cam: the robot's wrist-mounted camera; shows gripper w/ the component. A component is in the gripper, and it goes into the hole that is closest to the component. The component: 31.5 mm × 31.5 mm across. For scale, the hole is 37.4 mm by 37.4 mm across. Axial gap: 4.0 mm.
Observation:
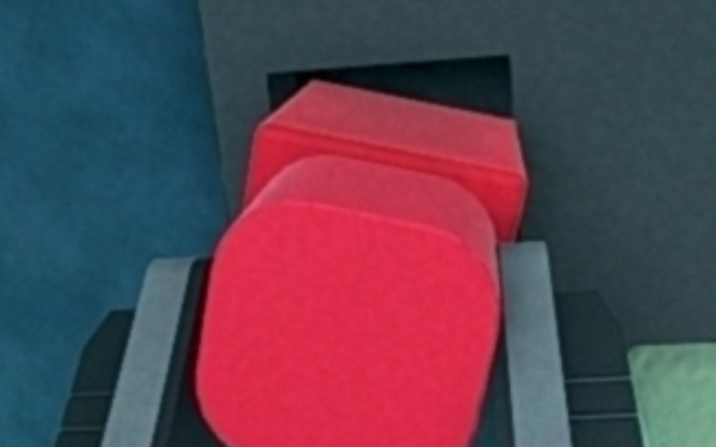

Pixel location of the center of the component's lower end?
(392, 199)
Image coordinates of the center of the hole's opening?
(396, 181)
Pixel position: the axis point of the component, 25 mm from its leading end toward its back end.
(376, 248)
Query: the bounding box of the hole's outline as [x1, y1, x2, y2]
[265, 54, 523, 297]
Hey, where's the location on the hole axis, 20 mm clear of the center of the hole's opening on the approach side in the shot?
(384, 225)
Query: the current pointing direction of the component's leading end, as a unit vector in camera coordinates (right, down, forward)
[0.11, -0.23, 0.97]
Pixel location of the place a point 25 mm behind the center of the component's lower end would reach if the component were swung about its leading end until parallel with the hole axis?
(375, 260)
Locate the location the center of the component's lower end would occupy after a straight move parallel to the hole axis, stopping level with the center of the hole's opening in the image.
(395, 191)
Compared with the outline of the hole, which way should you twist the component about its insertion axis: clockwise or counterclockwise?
Twist it counterclockwise.
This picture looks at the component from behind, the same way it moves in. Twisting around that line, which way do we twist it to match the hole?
Counterclockwise.
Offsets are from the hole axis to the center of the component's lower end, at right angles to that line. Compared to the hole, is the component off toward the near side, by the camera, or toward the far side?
Toward the far side, 2 mm.
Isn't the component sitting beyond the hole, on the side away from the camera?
Yes
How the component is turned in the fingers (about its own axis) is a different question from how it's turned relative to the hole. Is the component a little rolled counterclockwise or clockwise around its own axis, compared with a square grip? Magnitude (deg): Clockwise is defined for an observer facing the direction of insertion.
15 degrees clockwise
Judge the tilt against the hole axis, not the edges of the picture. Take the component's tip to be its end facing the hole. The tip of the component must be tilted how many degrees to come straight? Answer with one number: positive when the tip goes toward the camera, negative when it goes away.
+4°
